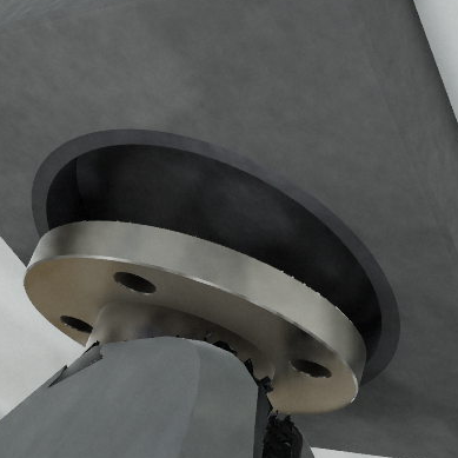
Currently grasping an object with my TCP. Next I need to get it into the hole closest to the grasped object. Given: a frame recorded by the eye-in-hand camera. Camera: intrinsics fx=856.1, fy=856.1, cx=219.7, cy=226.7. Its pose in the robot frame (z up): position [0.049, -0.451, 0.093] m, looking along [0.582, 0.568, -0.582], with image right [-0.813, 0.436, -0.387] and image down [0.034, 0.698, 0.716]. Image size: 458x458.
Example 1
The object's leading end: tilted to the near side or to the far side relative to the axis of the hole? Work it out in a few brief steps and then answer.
If it were straight, the object would be seen about 60° from end-on
It's seen about 70° from end-on
Its rear end leans 70 - 60 = 10° to the far side, so its leading end points to the near side
So: Near side
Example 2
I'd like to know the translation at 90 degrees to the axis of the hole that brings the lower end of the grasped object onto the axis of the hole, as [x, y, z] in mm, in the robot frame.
[1.8, 0.0, 0.0]
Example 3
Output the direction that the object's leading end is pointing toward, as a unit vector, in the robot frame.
[-0.02, -0.21, -0.98]
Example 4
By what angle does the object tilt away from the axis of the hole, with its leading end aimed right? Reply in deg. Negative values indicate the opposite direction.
-7
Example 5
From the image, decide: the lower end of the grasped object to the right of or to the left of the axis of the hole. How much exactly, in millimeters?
Right, 1.3 mm
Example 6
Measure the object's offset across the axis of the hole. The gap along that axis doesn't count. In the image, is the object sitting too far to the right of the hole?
Yes
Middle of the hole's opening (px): (205, 280)
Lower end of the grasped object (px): (198, 311)
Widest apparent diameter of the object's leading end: 346 px
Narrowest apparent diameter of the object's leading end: 122 px
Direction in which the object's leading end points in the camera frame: [0.31, -0.85, 0.44]
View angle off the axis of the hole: 58 degrees
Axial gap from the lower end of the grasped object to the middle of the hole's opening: 6.8 mm
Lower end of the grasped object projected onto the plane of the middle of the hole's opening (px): (214, 280)
